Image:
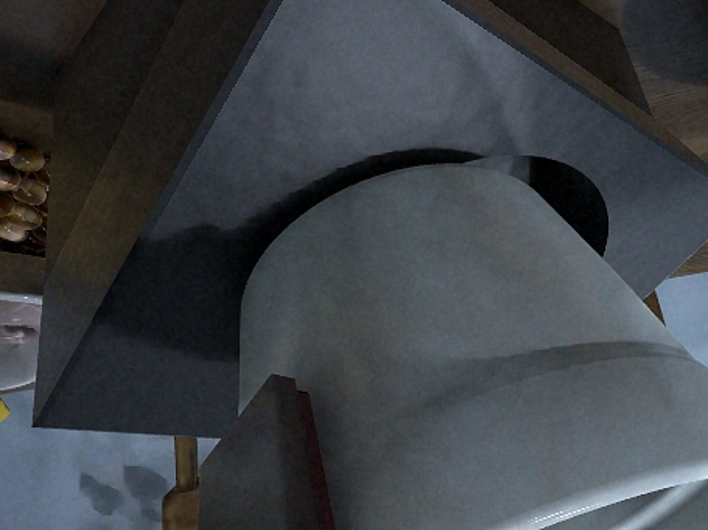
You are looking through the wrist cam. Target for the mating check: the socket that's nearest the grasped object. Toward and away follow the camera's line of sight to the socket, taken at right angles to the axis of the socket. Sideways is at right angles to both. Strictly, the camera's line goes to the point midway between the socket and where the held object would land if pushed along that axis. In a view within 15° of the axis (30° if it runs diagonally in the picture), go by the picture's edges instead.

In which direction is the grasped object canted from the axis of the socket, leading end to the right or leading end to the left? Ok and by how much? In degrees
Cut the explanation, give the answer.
right, 3°

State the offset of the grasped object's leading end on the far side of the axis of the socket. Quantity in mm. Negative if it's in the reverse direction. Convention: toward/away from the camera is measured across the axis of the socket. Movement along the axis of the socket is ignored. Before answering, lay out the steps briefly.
Leading end at [401, 281], socket at [461, 291]
Gap along the axis ≈ 3.0 mm
Pushed straight in, it lands at [396, 272]
Its miss has a component of 46.9 px nearer to the camera
Scale that way ≈ 2.6 px/mm
Offset = 46.9 / 2.6 = 18.0 mm
=> -18.0

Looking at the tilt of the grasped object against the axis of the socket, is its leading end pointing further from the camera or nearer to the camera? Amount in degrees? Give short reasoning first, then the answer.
If it were straight, the grasped object would be seen about 51° from end-on
It's seen about 54° from end-on
Its back end leans 54 - 51 = 3° further from the camera, so its leading end points nearer to the camera
=> nearer, 3°
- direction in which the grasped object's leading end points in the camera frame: [-0.29, -0.70, 0.65]
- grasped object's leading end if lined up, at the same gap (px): [466, 300]
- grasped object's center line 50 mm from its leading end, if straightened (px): [500, 491]
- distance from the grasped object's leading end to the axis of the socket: 21.4 mm
